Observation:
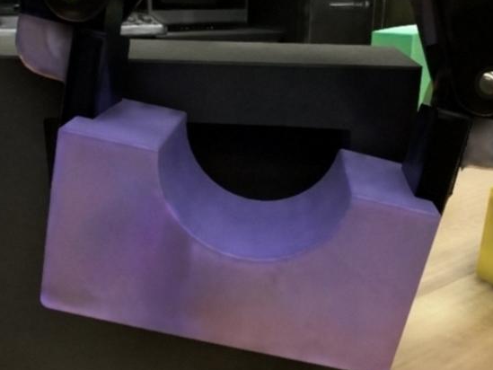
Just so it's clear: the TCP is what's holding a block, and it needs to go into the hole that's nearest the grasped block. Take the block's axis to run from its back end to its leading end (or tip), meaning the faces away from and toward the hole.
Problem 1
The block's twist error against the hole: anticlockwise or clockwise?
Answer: The twist error is clockwise.
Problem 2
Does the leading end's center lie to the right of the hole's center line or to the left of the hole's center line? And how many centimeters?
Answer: 1.17 cm right
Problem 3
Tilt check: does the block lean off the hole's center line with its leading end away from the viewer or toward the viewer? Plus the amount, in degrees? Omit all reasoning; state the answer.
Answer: 1 degree away
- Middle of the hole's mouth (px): [197, 198]
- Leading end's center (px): [243, 202]
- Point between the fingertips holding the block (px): [232, 263]
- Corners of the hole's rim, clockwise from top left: [41, 117], [351, 126], [340, 274], [57, 264]
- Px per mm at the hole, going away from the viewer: 3.6
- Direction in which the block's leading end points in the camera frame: [0.04, -0.35, 0.93]
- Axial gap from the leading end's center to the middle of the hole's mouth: 0.20 cm
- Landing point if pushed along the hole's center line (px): [243, 200]
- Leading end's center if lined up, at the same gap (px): [196, 201]
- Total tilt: 1 degree
